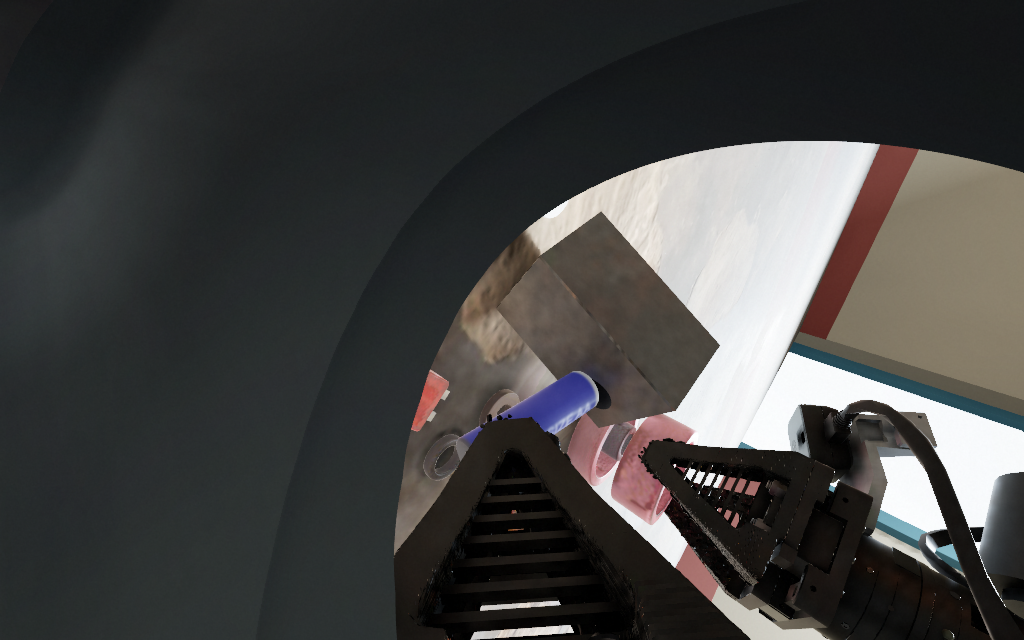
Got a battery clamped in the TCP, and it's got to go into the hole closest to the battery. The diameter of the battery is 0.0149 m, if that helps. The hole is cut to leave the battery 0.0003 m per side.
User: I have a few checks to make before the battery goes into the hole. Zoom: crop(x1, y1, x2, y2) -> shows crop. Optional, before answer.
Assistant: crop(510, 330, 640, 460)
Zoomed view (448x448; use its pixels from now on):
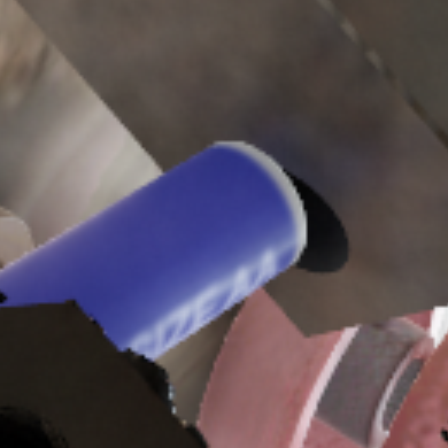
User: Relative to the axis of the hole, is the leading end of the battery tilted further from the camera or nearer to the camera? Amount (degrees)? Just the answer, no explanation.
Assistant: 7° further
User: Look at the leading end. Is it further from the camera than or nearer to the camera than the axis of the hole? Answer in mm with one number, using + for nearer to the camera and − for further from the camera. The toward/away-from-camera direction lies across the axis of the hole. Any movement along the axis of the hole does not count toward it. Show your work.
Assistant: Leading end at (263, 196), hole at (287, 218)
Gap along the axis ≈ 2.4 mm
Pushed straight in, it lands at (276, 182)
Its miss has a component of 19.1 px nearer to the camera
Scale that way ≈ 4.85 px/mm
Offset = 19.1 / 4.85 = 3.9 mm
=> 3.9
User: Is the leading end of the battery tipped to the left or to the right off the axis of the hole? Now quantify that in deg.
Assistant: 12° right
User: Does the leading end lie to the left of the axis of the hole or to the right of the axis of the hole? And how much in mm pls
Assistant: 3.4 mm left
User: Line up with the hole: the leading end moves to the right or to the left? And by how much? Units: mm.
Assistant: 3.4 mm right
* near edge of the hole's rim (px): (313, 189)
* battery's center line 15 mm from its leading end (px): (166, 258)
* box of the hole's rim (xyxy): [228, 162, 348, 273]
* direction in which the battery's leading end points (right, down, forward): [0.77, -0.33, 0.55]
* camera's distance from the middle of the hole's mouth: 15.4 cm
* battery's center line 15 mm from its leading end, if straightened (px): (180, 288)
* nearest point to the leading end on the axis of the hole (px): (275, 231)
